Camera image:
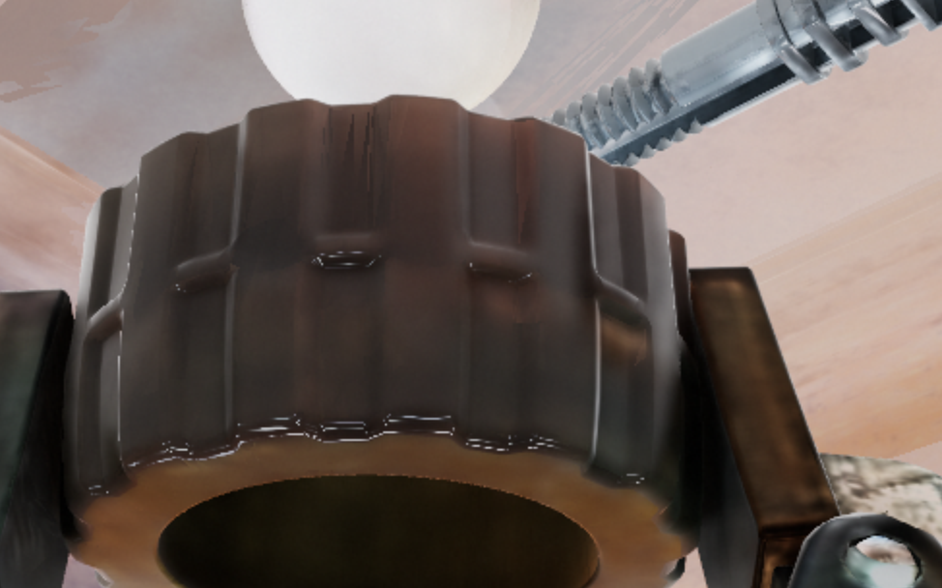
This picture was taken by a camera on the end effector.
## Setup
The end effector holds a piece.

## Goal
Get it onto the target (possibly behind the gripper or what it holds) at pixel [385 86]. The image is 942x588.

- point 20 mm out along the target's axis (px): (379,219)

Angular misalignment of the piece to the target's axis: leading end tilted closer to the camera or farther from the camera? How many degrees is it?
closer, 7 degrees
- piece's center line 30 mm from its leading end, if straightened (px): (369,529)
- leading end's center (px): (382,269)
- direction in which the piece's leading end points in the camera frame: [0.03, -0.83, 0.55]
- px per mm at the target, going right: 8.7
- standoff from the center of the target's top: 27.0 mm
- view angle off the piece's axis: 59 degrees
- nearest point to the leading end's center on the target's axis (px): (376,270)
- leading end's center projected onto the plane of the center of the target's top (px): (391,84)

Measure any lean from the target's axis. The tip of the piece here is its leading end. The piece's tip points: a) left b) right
a

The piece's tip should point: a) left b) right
b
